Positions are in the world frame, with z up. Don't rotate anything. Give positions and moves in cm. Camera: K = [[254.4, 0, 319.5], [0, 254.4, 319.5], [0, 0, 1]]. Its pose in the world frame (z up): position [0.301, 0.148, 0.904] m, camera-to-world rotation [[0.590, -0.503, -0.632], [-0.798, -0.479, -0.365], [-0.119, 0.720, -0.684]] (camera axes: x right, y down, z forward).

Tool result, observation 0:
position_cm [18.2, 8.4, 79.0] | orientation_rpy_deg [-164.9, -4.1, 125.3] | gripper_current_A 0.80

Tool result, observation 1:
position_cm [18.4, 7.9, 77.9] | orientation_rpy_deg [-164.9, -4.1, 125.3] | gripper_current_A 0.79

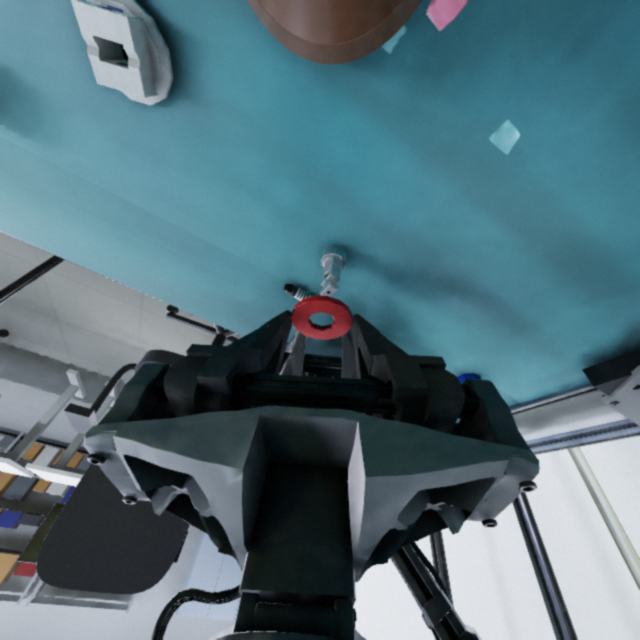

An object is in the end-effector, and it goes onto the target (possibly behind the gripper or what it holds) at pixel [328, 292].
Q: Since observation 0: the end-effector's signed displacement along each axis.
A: [0.2, -0.5, -1.1]
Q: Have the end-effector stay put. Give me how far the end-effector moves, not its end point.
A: [0.0, 0.0, 0.0]
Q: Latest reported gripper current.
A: 0.79 A
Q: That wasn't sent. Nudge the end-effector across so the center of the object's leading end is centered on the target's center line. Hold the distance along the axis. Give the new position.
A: [18.7, 7.8, 77.9]
